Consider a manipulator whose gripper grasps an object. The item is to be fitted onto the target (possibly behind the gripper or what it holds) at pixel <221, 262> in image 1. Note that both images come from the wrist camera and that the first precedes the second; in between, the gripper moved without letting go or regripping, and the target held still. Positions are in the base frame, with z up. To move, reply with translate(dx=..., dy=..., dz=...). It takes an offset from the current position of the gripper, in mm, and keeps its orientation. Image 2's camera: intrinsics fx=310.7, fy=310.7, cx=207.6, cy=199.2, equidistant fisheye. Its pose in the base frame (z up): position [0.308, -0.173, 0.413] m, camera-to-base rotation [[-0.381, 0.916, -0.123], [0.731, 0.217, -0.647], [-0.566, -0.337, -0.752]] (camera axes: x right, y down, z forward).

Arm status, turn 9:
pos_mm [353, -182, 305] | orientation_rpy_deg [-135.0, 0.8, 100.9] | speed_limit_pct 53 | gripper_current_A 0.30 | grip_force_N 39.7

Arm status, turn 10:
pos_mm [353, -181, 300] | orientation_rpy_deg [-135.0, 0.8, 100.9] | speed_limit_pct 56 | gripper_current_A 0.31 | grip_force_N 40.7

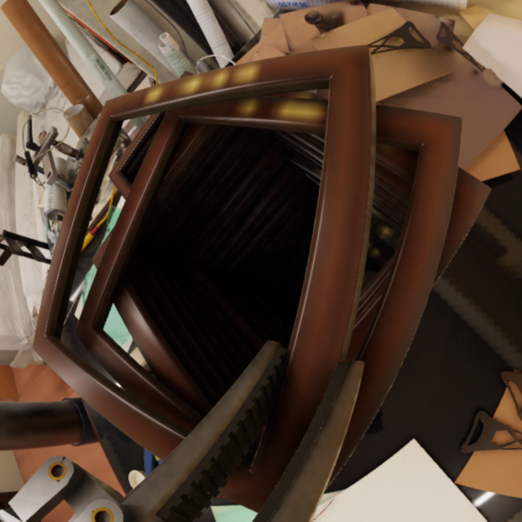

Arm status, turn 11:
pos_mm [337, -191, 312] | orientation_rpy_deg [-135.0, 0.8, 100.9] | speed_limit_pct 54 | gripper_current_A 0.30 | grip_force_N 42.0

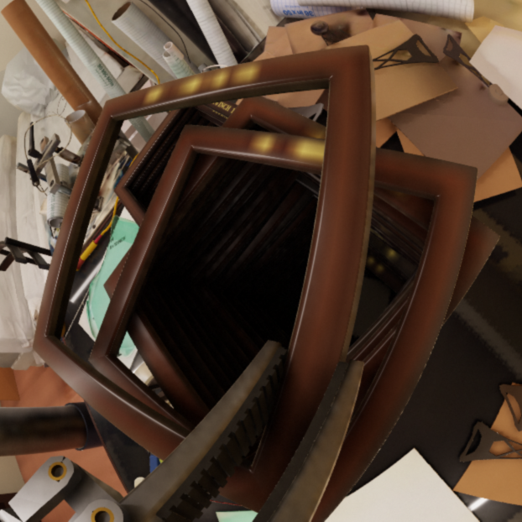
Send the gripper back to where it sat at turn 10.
translate(dx=16, dy=10, dz=-12)
